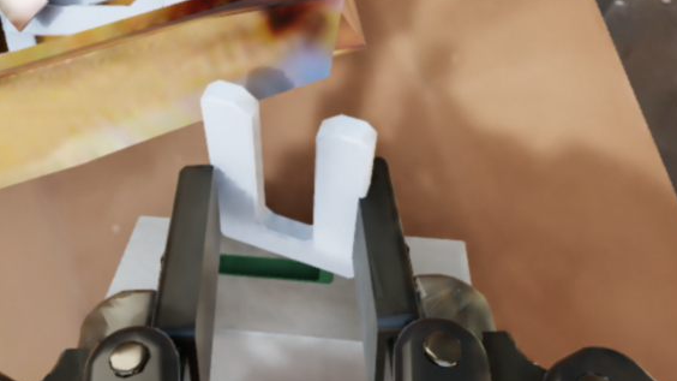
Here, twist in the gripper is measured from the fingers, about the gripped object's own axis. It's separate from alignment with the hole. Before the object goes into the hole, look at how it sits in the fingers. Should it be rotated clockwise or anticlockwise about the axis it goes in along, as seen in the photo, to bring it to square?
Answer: It should be rotated anticlockwise.

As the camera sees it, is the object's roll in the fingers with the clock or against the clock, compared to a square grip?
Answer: with the clock

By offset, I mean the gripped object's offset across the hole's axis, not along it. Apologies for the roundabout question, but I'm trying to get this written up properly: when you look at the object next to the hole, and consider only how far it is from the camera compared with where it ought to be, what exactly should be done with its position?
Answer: Move it farther from the camera

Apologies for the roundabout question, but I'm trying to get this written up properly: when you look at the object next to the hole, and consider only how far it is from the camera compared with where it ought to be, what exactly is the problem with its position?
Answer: It's too close to the camera

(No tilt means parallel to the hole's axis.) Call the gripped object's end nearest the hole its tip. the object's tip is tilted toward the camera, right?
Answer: no

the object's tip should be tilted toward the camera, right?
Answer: yes

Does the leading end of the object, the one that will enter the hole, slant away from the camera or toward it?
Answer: away

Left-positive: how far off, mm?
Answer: -8 mm

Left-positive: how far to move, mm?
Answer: 8 mm

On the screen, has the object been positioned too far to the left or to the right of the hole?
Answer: It has been positioned too far to the right.

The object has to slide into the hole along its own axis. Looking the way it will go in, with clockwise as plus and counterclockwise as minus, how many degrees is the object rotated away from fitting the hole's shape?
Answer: +13°
